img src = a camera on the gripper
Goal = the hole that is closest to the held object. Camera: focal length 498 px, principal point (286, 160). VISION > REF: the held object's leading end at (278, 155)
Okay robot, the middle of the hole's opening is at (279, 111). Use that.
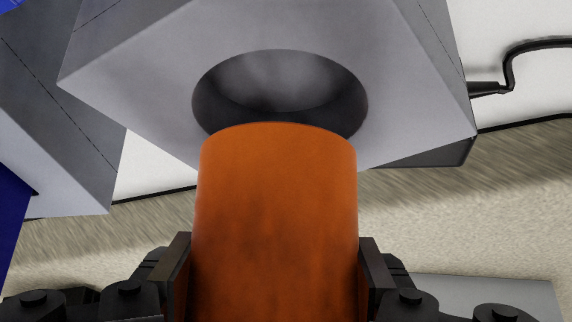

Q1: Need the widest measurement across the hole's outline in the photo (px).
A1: 176

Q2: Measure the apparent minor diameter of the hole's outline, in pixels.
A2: 107

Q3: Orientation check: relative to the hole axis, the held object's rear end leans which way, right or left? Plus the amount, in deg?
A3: 1 degree left

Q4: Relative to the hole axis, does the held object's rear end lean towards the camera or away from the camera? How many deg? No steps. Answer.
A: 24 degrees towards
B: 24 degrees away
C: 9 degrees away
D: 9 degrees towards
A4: C

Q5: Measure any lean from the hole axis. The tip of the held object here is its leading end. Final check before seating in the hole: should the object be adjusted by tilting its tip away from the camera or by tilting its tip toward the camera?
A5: It should be adjusted by tilting its tip 9° away from the camera.

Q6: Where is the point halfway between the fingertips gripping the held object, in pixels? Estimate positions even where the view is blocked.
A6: (274, 269)

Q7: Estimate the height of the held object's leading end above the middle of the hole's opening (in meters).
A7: 0.0082

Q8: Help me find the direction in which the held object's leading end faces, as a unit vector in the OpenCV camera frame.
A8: [0.03, -0.93, 0.38]

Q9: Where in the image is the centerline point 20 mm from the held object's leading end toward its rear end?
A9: (276, 217)

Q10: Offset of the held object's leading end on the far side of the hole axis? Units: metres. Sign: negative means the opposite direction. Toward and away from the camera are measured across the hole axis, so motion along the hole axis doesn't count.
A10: 0.0117

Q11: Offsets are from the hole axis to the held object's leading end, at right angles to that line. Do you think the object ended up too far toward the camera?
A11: No

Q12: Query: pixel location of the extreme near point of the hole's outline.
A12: (281, 49)

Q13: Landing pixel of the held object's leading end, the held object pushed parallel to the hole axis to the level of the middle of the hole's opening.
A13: (279, 133)

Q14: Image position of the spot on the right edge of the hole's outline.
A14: (367, 113)
